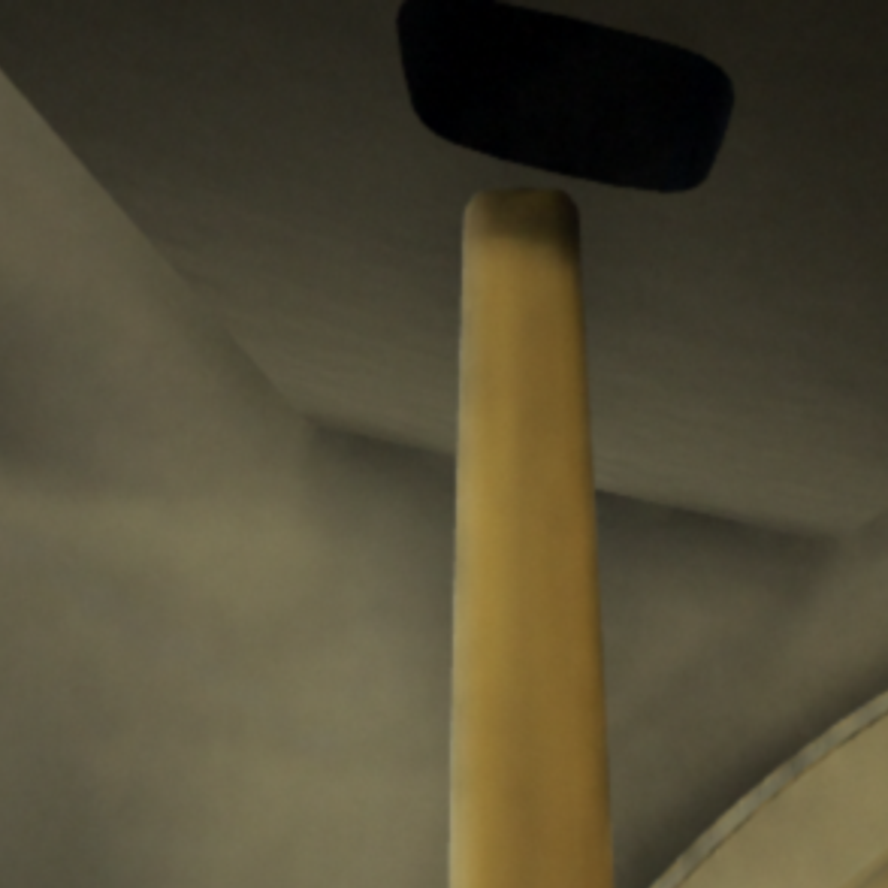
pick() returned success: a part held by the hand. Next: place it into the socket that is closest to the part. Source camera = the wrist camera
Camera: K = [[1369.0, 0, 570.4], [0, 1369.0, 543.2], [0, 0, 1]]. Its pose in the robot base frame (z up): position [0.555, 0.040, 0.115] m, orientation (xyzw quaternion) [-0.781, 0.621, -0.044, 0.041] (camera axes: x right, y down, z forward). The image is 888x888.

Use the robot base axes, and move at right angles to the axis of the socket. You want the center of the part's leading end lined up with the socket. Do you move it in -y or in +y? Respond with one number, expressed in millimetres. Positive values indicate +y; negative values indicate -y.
-0.4
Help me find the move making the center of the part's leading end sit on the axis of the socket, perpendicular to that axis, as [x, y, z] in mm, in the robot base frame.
[0.0, -0.4, -0.2]
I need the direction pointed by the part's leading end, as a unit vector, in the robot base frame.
[0.97, 0.24, 0.00]
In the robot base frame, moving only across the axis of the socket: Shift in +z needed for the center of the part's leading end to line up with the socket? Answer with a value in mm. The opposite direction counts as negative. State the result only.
-0.2
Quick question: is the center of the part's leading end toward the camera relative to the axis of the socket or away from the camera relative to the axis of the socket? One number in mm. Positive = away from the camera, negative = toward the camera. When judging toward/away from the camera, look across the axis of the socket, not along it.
-0.1
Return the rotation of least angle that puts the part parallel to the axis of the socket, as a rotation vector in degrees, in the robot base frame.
[0, 0, -14]
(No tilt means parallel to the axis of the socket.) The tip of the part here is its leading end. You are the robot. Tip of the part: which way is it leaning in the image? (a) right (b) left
b
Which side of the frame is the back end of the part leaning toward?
Right
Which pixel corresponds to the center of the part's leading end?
(521, 216)
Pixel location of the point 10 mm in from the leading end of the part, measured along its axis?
(526, 556)
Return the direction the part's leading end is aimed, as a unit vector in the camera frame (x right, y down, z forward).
[-0.02, -0.99, 0.12]
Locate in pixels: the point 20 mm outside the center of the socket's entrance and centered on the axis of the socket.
(401, 767)
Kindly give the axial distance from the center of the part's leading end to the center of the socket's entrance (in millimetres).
3.7
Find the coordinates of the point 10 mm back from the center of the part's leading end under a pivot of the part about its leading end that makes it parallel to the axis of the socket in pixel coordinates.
(441, 547)
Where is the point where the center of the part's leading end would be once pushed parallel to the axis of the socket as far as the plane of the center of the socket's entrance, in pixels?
(550, 98)
